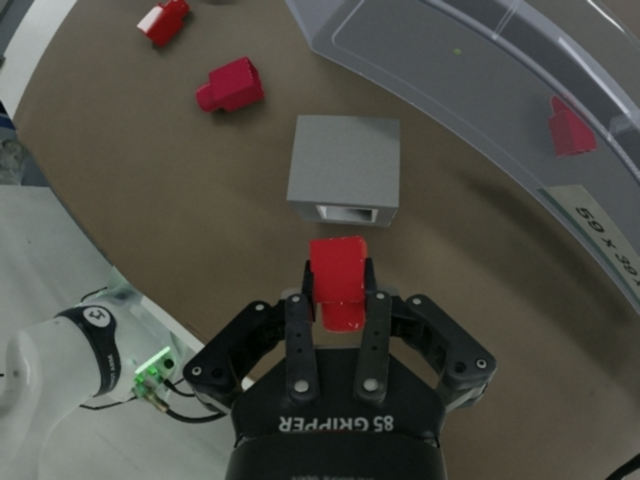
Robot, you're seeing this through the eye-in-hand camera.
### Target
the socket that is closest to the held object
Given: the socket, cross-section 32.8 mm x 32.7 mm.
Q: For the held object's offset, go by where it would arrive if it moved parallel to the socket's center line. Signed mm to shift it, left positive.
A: -3.6 mm
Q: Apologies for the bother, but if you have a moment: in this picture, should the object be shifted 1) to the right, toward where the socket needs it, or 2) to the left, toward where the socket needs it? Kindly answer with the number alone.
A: 1
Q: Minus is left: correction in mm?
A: 3.6 mm
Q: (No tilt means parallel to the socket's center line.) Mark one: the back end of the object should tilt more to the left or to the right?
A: left
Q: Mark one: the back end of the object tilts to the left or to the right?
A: right
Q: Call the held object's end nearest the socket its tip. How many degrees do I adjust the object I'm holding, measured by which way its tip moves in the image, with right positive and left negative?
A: 8°
